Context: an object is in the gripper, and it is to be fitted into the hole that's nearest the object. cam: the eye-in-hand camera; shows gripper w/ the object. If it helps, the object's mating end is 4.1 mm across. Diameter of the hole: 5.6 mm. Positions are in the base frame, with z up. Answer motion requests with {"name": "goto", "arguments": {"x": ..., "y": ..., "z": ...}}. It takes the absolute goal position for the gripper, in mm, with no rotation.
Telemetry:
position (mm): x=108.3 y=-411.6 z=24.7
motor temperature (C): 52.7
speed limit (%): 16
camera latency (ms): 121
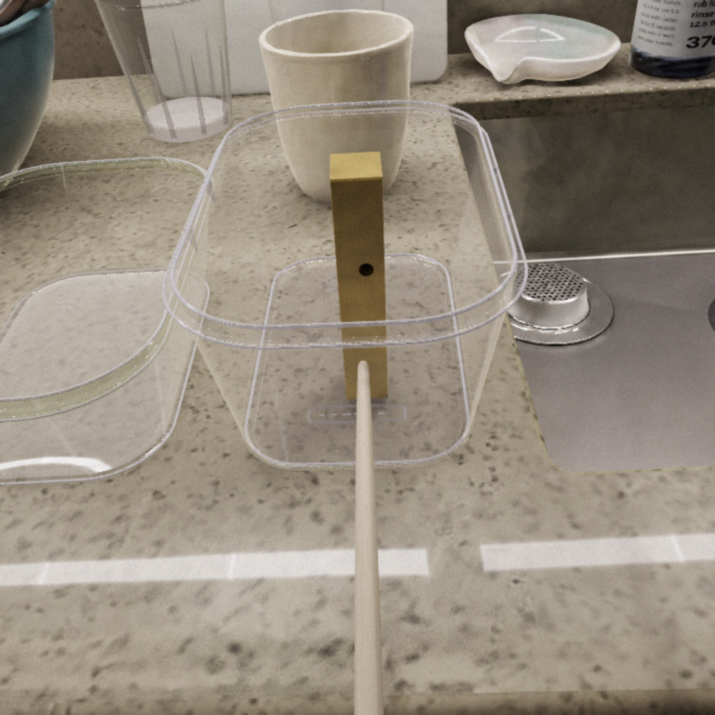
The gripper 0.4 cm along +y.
{"name": "goto", "arguments": {"x": 108.3, "y": -407.6, "z": 24.7}}
